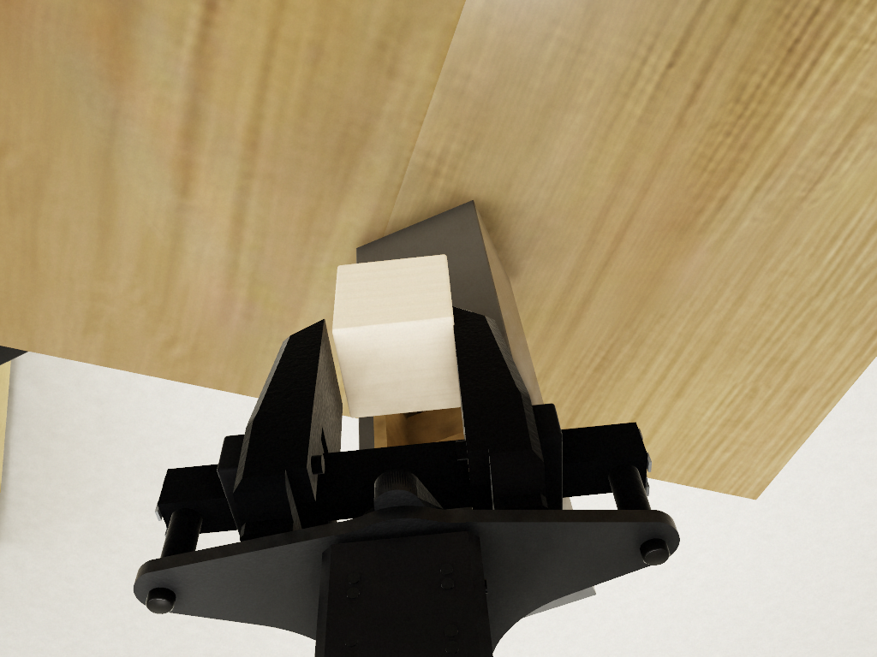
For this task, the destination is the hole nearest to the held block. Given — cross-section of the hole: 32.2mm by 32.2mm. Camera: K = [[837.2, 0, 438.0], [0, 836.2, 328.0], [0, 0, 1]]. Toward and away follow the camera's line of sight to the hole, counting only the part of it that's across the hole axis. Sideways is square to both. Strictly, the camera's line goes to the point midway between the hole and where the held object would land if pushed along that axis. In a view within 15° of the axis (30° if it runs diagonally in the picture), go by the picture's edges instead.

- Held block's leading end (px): (405, 377)
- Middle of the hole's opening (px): (437, 399)
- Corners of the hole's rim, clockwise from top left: (383, 381), (483, 343), (498, 418), (387, 459)
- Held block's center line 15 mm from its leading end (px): (398, 332)
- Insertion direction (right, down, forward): [0.39, 0.72, 0.58]
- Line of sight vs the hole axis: 50.2°
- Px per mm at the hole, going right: 3.5
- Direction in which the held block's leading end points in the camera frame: [0.09, 0.79, 0.61]
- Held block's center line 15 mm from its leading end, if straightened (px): (380, 336)

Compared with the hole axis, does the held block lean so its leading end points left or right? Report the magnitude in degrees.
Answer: 16.9° left

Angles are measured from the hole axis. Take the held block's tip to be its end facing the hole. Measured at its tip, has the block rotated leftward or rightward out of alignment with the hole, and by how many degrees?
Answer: Leftward, 16.9°

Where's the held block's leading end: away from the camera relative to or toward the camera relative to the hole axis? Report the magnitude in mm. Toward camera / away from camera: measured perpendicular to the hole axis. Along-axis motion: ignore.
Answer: 7.7 mm toward

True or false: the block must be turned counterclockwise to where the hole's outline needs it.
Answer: True

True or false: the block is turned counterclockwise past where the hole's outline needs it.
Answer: False
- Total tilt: 17.6°
